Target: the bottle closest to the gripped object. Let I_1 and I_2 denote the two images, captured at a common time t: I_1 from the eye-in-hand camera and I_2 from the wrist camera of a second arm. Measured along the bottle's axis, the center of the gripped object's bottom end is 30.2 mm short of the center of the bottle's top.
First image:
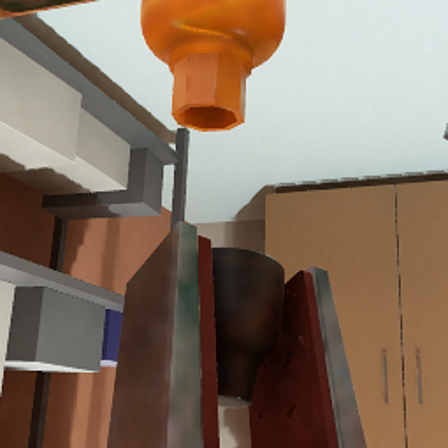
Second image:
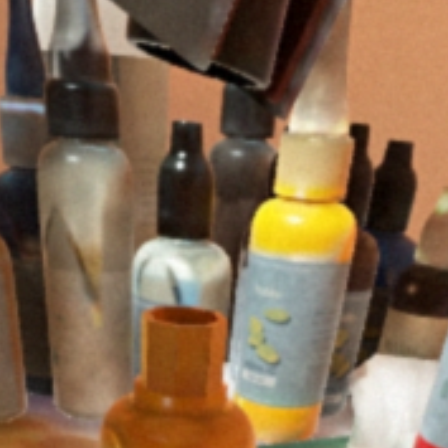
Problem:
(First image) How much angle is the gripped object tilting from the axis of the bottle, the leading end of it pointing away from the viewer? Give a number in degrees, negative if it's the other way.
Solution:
10
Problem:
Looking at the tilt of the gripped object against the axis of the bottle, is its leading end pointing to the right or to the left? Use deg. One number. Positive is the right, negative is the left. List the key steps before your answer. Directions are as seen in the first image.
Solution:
Leading end at [233, 266]
20 mm back along its center line: [223, 373]
If it were straight, that would be at [229, 377]
The difference has a component of 6.4 px to the left
At about 5.66 px/mm, that's 6.4 / 5.66 = 1.1 mm
Its rear end leans asin(1.1 / 20) = 3° that way, so its leading end points to the right
So: 3
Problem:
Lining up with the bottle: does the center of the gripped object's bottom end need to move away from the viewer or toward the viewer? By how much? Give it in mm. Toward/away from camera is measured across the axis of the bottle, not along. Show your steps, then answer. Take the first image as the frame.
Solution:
The first image: leading end at [233, 266], bottle at [208, 117]
The second image: leading end at [197, 65], bottle at [184, 316]
Let g be the gap along the axis, d the offset away from the first image's camera, and s the offset to the right in the first image
s ≈ 6.2 mm
In the first image it looks 27.8 mm out along the axis: 0.92 g + 0.4 d - 0.01 s = 27.8
In the second image it looks -0.1 mm across the axis (right is positive): -1.0 d + 0.03 s = -0.1
Solving: g = 30.2 mm, d = 0.3 mm
So: Toward, 0.3 mm
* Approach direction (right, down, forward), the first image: [0.05, -0.94, 0.33]
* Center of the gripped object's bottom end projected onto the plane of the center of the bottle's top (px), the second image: [183, 325]
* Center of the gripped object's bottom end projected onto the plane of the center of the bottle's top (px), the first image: [238, 119]
